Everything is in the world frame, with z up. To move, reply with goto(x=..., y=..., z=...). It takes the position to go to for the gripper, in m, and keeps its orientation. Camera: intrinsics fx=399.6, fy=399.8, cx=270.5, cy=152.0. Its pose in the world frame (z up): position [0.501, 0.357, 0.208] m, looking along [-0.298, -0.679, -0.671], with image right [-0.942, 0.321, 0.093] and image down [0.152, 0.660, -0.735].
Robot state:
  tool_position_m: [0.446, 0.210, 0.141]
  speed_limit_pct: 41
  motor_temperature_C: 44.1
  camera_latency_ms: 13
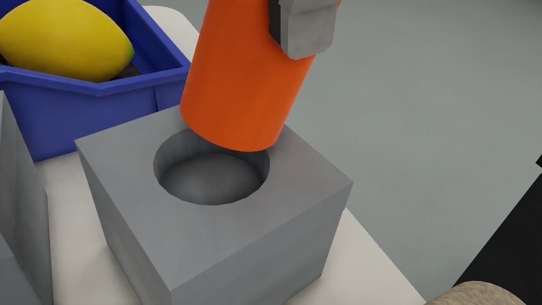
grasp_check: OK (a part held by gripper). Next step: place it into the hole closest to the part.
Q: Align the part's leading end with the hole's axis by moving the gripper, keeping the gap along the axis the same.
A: goto(x=0.458, y=0.226, z=0.141)
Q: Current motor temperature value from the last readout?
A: 44.1 C
